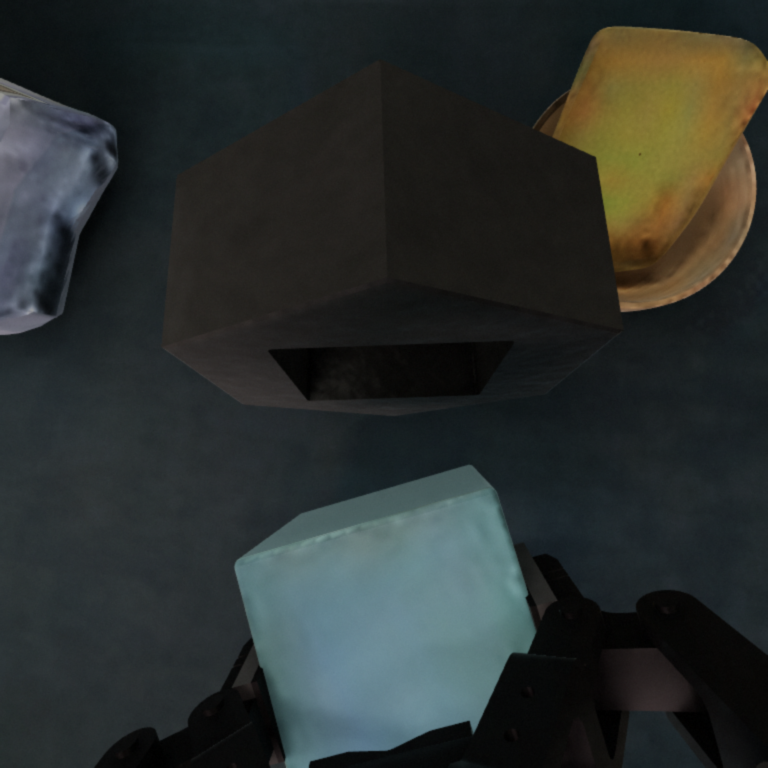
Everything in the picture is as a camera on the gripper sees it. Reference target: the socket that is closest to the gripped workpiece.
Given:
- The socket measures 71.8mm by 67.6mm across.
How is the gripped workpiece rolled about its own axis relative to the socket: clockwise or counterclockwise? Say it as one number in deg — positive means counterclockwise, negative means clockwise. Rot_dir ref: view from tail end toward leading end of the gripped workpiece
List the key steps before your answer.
Across its leading end, its midline runs from (271, 533) to (481, 472)
Matched to the socket, that would run from (268, 535) to (479, 471)
So it's rolled about 5° counterclockwise
So: 5
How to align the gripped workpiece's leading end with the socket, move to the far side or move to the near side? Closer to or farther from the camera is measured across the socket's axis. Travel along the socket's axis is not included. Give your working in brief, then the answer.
Leading end at (374, 503), socket at (392, 376)
Gap along the axis ≈ 43.5 mm
Pushed straight in, it lands at (371, 373)
Its miss has a component of 3.6 px to the near side
Scale that way ≈ 0.78 px/mm
Offset = 3.6 / 0.78 = 4.6 mm
So: far side
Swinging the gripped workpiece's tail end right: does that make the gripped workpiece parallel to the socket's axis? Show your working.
Leading end at (374, 503)
50 mm back along its center line: (420, 659)
If it were straight, that would be at (378, 676)
The difference has a component of 42.3 px right
At about 3.28 px/mm, that's 42.3 / 3.28 = 12.9 mm
Its tail end leans asin(12.9 / 50) = 15° that way, so its leading end points left
So: no
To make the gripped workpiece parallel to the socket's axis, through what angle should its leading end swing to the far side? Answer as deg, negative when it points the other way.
9
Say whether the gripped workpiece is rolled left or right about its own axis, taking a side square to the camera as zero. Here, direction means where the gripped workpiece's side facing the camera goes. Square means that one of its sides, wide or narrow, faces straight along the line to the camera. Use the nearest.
left
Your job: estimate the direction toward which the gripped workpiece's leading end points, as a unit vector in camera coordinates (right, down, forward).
[-0.29, -0.95, 0.10]
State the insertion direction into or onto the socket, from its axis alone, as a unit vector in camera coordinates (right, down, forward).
[-0.03, -0.97, 0.25]
